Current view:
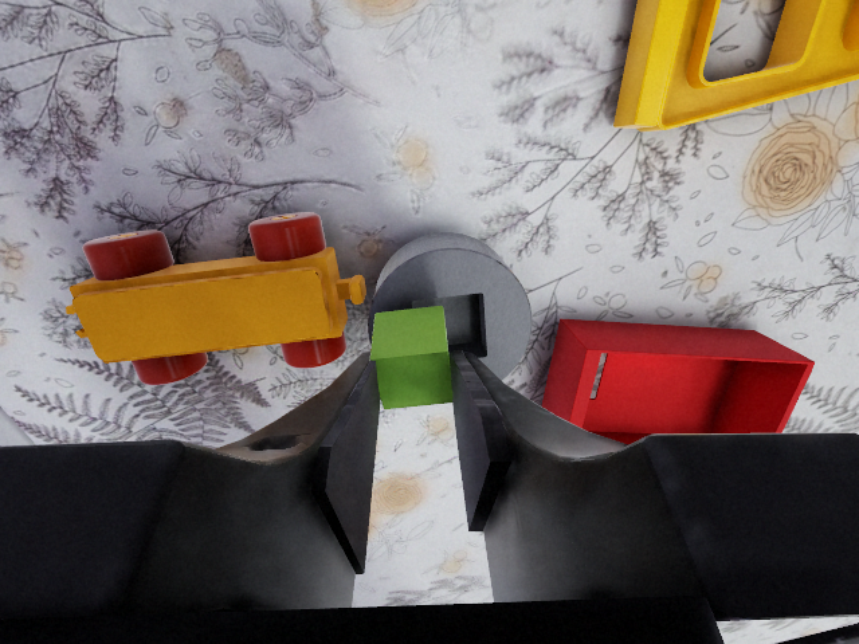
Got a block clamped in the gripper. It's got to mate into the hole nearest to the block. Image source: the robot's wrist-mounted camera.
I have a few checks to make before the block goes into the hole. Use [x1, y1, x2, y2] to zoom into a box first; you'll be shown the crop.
[290, 160, 560, 430]
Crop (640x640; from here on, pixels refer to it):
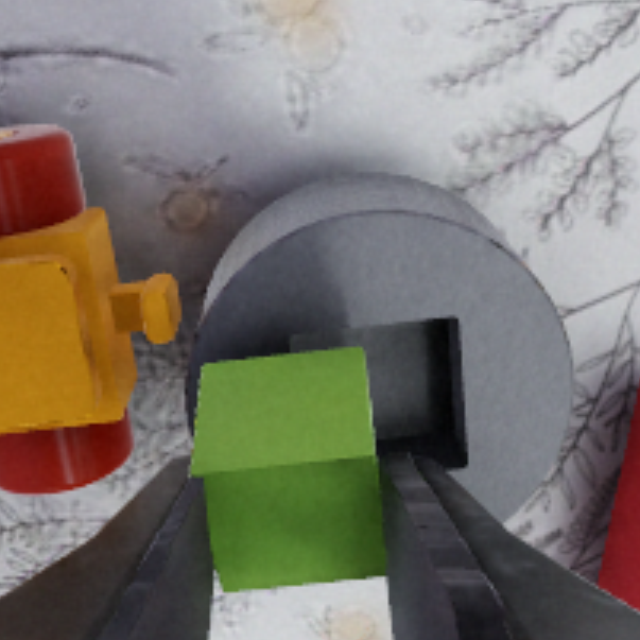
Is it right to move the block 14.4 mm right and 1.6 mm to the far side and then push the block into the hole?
Not yet. Swing the block's back end 16° to the near side, pivoting on its leading end. Then make that move, and slide it straight in.
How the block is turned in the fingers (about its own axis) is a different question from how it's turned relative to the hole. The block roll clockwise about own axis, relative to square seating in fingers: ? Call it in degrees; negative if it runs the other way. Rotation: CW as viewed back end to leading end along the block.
-7
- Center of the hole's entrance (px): (381, 403)
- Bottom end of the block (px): (292, 414)
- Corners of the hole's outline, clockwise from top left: (287, 335), (459, 315), (468, 468), (308, 486)
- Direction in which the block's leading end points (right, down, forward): [-0.04, -0.62, 0.78]
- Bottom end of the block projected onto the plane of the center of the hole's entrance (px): (293, 403)
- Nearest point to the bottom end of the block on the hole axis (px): (383, 414)
